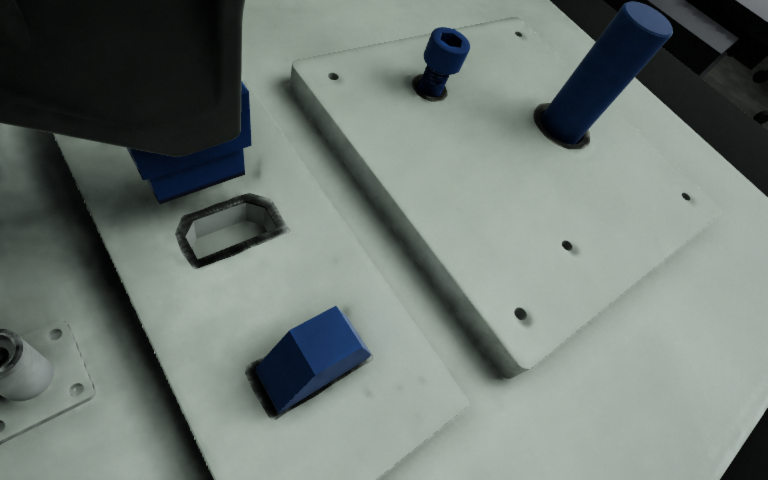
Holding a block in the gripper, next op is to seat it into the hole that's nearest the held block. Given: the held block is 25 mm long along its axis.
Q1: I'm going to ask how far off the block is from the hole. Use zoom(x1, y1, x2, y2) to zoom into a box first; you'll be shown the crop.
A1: zoom(50, 30, 330, 310)
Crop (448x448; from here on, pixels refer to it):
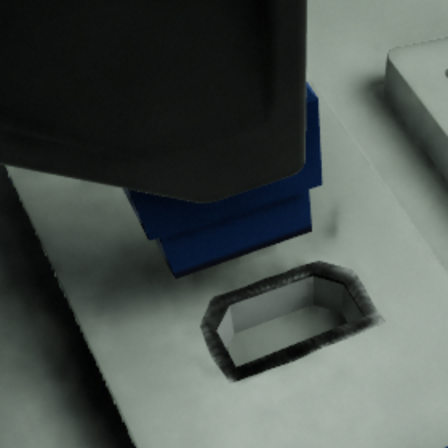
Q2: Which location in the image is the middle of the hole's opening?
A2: (287, 313)
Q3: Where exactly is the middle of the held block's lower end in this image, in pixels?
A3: (232, 228)
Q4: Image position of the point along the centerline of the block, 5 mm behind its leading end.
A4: (226, 204)
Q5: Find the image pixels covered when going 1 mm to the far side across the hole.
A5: 5.9
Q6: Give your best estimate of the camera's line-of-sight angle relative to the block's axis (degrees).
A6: 37
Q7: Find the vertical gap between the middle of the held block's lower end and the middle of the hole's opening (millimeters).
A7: 10.6
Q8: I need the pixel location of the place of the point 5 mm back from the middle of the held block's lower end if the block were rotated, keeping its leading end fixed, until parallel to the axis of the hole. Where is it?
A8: (229, 203)
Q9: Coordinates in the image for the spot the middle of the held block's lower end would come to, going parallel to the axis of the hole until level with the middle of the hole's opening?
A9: (238, 275)
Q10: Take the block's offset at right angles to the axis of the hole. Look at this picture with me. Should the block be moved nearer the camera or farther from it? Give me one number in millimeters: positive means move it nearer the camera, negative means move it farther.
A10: +7.2 mm
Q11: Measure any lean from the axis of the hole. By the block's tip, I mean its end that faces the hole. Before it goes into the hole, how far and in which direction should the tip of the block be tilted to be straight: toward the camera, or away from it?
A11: 2° toward the camera
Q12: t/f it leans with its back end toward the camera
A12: true
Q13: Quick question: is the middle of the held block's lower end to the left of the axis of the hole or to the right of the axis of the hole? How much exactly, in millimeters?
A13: 6.2 mm left
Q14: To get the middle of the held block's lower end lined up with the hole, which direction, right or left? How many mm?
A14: 6.2 mm right
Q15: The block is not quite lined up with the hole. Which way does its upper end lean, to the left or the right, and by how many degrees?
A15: To the left, 3°
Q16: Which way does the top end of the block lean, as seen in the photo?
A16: Left
